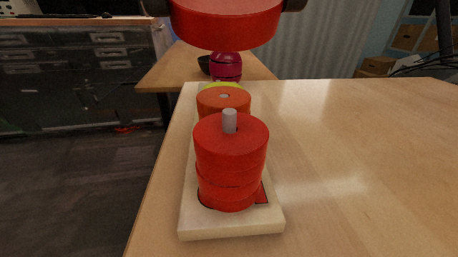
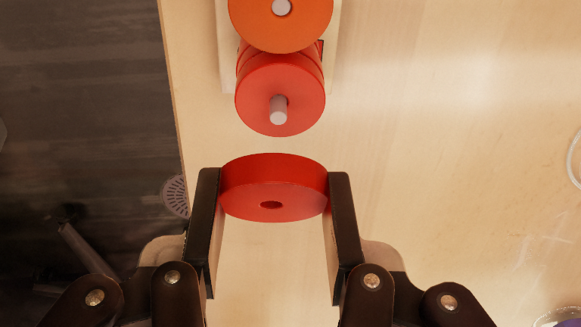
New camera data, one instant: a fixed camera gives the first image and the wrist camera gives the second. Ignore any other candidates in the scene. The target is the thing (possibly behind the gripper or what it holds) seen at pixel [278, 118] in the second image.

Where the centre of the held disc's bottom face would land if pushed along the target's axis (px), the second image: (273, 114)
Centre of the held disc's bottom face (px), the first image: (224, 22)
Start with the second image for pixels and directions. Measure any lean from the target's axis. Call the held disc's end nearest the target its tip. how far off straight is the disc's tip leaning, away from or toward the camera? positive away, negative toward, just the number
-21.8°
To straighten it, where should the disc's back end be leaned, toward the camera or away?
It should be leaned toward the camera.
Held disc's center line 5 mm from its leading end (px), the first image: (225, 7)
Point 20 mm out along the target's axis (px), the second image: (278, 152)
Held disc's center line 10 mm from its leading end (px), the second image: (273, 204)
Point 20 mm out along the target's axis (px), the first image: (229, 65)
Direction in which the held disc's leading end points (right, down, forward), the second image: [-0.01, -0.90, 0.43]
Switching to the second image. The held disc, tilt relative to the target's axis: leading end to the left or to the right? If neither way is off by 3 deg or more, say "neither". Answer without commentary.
neither
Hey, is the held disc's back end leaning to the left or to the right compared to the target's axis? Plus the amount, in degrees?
Left, 0.7 deg
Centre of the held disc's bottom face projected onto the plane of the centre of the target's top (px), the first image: (225, 108)
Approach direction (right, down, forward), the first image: [-0.01, 0.83, 0.55]
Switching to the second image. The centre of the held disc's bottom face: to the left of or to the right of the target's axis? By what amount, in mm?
Left, 1.8 mm
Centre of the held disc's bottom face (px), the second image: (273, 176)
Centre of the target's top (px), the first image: (229, 110)
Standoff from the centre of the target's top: 34.4 mm
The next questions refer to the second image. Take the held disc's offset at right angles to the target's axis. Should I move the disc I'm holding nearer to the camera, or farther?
I should move it farther.
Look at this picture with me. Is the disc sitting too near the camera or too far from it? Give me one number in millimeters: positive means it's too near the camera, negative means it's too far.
+2.0 mm
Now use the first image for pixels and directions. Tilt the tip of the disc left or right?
Right
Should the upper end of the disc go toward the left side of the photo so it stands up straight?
Yes
